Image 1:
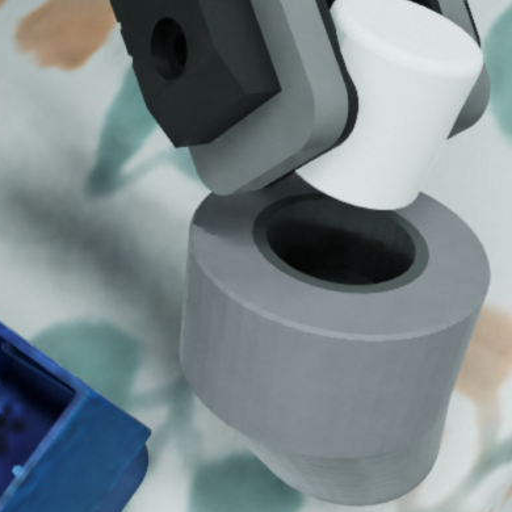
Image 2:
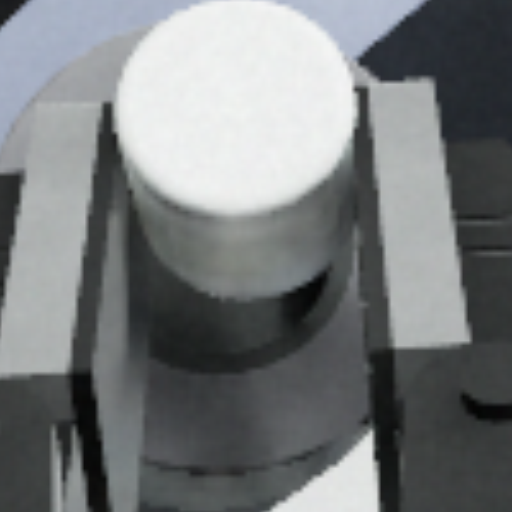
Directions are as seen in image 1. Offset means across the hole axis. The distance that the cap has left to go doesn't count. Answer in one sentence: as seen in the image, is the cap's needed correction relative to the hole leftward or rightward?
Its needed correction is rightward.
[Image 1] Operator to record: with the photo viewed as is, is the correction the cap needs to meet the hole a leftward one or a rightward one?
Rightward
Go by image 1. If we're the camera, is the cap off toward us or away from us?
toward us
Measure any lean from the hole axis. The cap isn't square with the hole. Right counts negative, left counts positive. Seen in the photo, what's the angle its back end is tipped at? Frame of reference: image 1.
-11°
